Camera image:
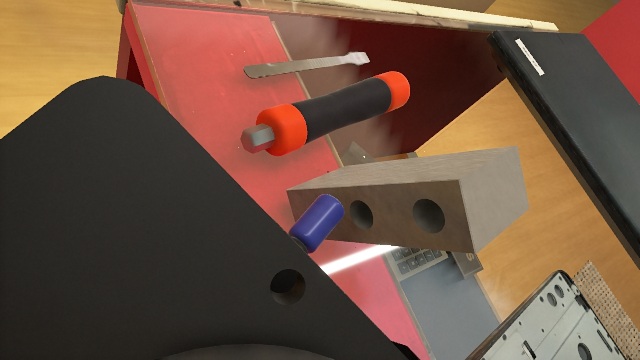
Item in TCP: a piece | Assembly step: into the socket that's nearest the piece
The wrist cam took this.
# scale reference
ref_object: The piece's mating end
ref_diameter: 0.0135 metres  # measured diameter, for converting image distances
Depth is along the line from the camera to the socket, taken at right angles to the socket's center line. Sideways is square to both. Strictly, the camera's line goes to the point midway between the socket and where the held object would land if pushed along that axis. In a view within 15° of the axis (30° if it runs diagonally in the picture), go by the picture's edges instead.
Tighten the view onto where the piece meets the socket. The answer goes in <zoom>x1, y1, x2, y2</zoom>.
<zoom>250, 120, 390, 260</zoom>
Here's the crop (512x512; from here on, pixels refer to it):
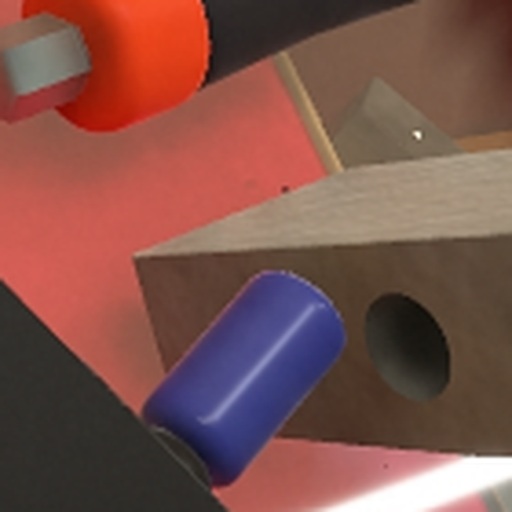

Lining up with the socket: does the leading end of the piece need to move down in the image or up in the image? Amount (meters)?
Down, 0.0098 m

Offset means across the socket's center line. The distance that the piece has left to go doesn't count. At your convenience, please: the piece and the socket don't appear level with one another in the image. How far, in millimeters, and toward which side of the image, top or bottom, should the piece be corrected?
Toward the bottom, 9.8 mm

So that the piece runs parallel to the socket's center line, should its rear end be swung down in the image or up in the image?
Up

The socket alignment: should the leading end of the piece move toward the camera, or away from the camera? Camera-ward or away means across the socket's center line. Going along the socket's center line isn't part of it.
Away
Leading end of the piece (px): [303, 307]
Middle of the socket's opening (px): [406, 347]
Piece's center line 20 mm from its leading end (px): [201, 429]
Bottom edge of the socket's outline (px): [432, 399]
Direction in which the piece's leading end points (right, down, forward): [0.57, -0.63, 0.52]
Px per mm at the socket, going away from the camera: 5.3
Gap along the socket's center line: 0.0164 m
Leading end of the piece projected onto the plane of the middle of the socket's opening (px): [397, 263]
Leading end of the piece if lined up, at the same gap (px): [314, 396]
